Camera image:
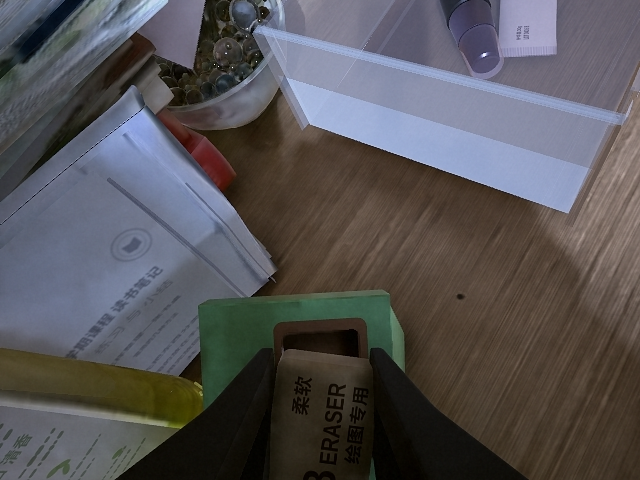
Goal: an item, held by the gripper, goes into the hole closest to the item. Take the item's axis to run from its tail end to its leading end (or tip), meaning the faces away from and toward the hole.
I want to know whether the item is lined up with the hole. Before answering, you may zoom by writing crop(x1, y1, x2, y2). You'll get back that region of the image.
crop(210, 240, 450, 480)
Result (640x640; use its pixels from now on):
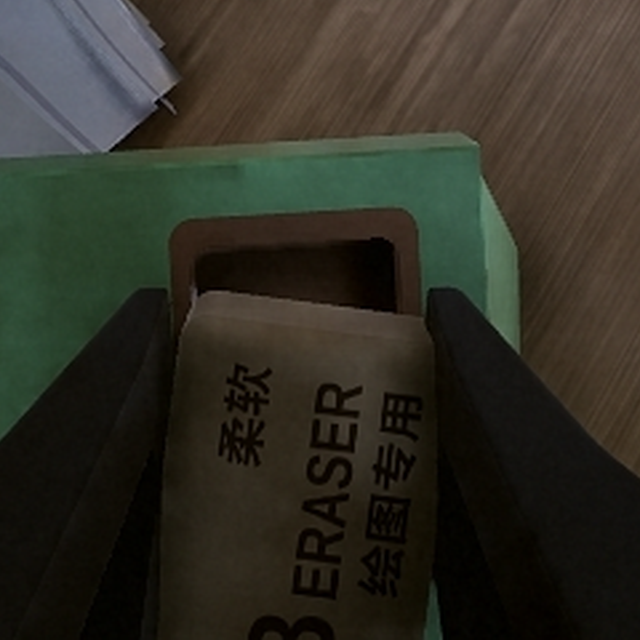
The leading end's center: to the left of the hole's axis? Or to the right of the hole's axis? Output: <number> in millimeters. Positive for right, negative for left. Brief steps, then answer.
Leading end at (294,496), hole at (303,405)
Gap along the axis ≈ 28.5 mm
Pushed straight in, it lands at (289,402)
Its miss has a component of 13.3 px left
Scale that way ≈ 8.18 px/mm
Offset = 13.3 / 8.18 = 1.6 mm
Answer: -1.6
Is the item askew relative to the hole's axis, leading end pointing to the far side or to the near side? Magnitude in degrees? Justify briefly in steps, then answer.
If it were straight, the item would be seen about 22° from end-on
It's seen about 20° from end-on
Its tail end leans 22 - 20 = 2° to the near side, so its leading end points to the far side
Answer: far side, 2°
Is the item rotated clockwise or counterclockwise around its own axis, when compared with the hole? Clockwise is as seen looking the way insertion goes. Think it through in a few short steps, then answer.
Across its leading end, its midline runs from (170,480) to (418,513)
Matched to the hole, that would run from (169,503) to (419,490)
So it's rolled about 10° clockwise
Answer: clockwise
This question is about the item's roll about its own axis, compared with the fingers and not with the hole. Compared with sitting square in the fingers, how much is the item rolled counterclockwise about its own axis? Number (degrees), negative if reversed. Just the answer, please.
-8
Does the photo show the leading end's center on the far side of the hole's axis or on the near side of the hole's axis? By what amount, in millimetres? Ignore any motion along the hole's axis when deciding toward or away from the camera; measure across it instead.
near side, 0.5 mm
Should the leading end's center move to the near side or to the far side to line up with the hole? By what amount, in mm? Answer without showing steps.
far side, 0.5 mm
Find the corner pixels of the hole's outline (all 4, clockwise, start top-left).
(188,249), (398,236), (417,561), (206,575)
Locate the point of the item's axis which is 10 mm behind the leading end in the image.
(293,538)
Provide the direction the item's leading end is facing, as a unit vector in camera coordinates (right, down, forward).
[0.01, 0.04, 1.00]
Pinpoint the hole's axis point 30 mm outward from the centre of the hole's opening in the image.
(311,507)
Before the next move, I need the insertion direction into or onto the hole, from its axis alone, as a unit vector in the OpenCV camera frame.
[-0.02, 0.01, 1.00]
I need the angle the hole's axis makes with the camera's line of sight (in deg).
18°
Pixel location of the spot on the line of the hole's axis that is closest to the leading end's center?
(311,501)
